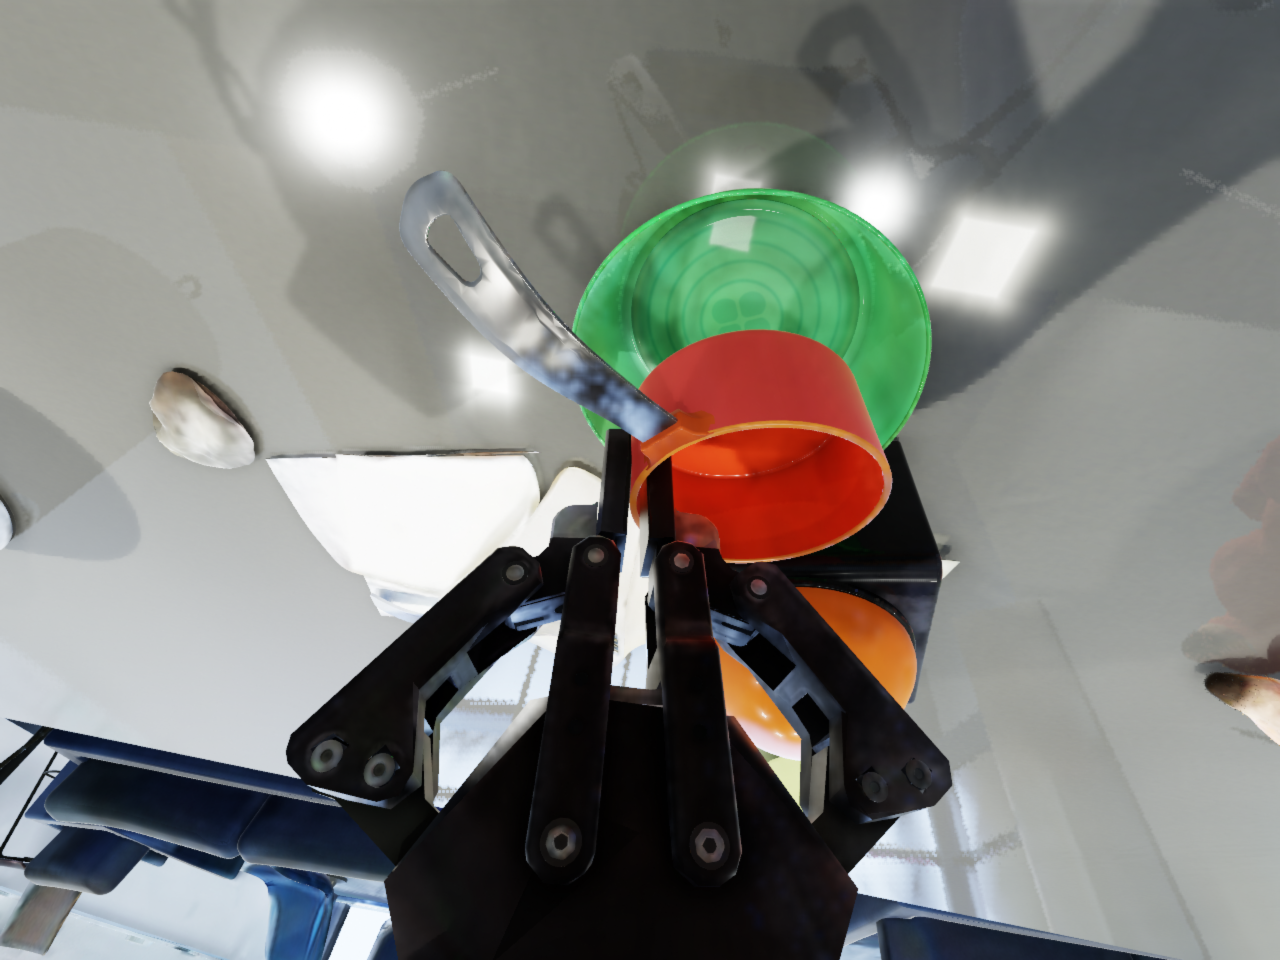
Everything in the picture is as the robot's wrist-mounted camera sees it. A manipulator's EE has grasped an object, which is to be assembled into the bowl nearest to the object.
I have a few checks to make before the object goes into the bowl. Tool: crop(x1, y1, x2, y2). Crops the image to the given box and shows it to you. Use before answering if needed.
crop(520, 0, 1160, 640)
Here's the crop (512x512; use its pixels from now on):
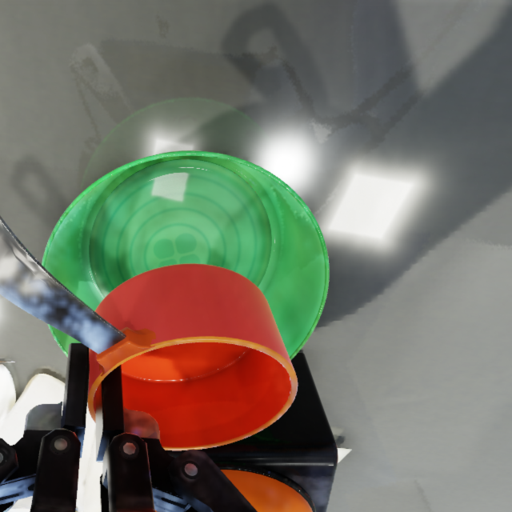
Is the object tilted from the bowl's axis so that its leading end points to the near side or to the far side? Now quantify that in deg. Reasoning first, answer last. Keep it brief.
Leading end at x=172, y=326
30 mm back along its center line: x=182, y=389
If it were straight, that would be at x=171, y=375
The difference has a component of 16.7 px to the far side
At about 2.1 px/mm, that's 16.7 / 2.1 = 8.0 mm
Its tail end leans asin(8.0 / 30) = 15° that way, so its leading end points to the near side
Answer: Near side, 15°
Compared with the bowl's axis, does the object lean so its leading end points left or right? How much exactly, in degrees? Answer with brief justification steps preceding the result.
Leading end at x=172, y=326
30 mm back along its center line: x=182, y=389
If it were straight, that would be at x=171, y=375
The difference has a component of 11.6 px right
At about 2.84 px/mm, that's 11.6 / 2.84 = 4.1 mm
Its tail end leans asin(4.1 / 30) = 8° that way, so its leading end points left
Answer: Left, 8°
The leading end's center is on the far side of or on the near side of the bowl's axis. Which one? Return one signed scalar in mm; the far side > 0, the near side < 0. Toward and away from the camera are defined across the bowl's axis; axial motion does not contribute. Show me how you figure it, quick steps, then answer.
Leading end at x=172, y=326, bowl at x=175, y=304
Gap along the axis ≈ 15.4 mm
Pushed straight in, it lands at x=173, y=306
Its miss has a component of 1.9 px to the far side
Scale that way ≈ 2.03 px/mm
Offset = 1.9 / 2.03 = 0.9 mm
Answer: 0.9
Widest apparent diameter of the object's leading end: 173 px
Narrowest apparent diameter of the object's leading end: 110 px
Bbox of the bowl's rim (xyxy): [42, 157, 323, 402]
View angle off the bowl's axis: 31°
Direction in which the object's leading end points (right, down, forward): [-0.02, -0.83, 0.55]
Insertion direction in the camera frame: [0.14, -0.66, 0.74]
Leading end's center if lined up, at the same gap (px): x=174, y=324
